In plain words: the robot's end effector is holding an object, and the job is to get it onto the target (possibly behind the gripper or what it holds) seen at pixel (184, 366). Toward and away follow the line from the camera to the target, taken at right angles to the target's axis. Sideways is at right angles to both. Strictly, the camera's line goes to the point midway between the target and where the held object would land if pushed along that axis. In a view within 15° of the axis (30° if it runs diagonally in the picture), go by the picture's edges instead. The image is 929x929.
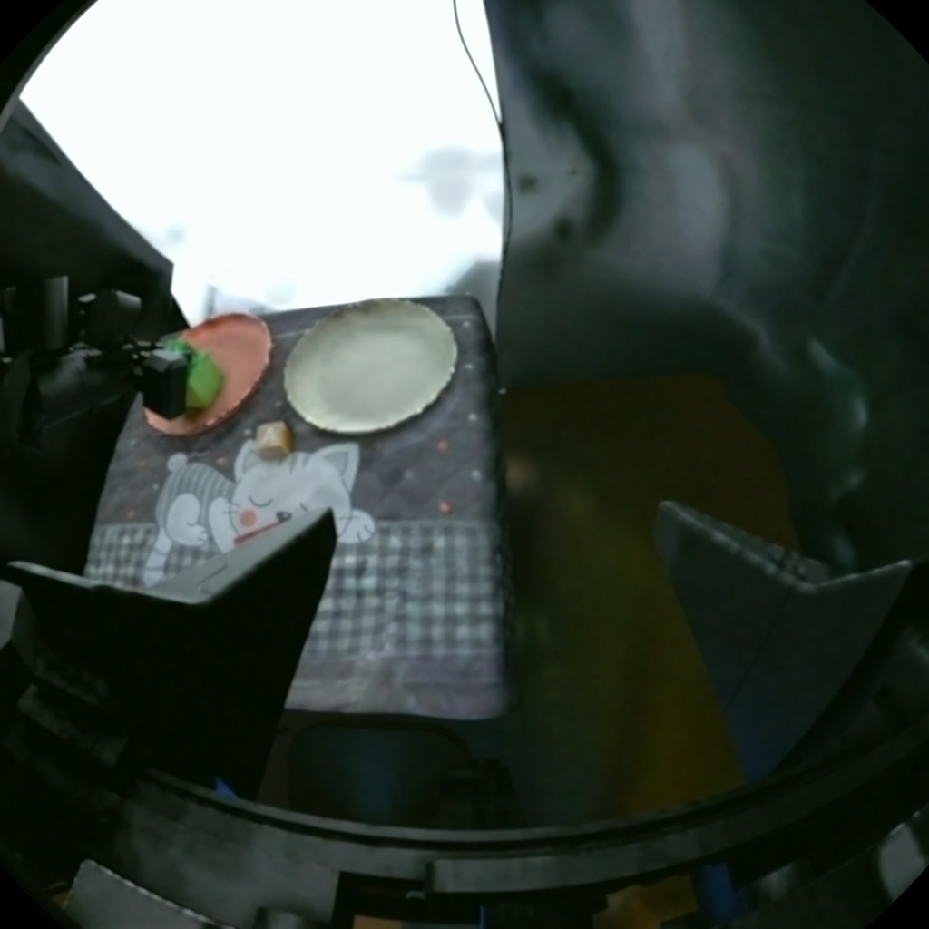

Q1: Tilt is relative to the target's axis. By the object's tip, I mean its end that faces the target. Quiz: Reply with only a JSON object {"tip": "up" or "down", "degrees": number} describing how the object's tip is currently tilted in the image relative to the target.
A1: {"tip": "up", "degrees": 6.4}
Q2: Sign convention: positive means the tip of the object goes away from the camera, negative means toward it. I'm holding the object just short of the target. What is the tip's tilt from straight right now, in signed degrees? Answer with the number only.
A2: 9.4
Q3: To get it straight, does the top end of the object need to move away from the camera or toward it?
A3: Away
